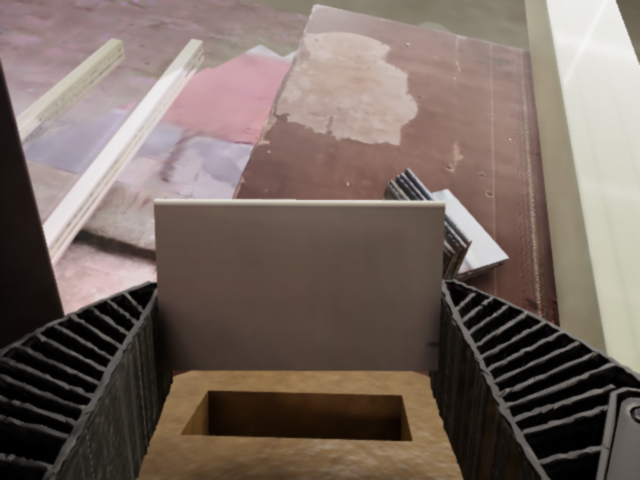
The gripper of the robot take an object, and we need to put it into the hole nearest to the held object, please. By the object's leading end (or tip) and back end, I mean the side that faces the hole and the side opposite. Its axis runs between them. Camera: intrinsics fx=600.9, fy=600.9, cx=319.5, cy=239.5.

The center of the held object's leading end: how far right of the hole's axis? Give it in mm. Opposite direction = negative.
0.1
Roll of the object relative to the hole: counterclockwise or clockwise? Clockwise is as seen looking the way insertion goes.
counterclockwise
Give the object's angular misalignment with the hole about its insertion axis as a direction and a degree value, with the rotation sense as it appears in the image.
anticlockwise 4 deg
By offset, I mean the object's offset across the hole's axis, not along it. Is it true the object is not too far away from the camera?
Yes
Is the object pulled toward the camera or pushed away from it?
pulled
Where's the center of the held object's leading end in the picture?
[300, 346]
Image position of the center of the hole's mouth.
[300, 413]
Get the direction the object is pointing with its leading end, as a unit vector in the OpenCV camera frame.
[-0.01, 0.98, 0.18]
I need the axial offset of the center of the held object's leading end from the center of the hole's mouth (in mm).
27.9
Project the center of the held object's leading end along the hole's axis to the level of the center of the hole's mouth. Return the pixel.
[300, 461]
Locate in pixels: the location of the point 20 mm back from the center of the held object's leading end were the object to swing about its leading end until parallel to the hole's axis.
[301, 261]
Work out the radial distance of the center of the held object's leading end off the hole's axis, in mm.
27.9
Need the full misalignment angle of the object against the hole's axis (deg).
4
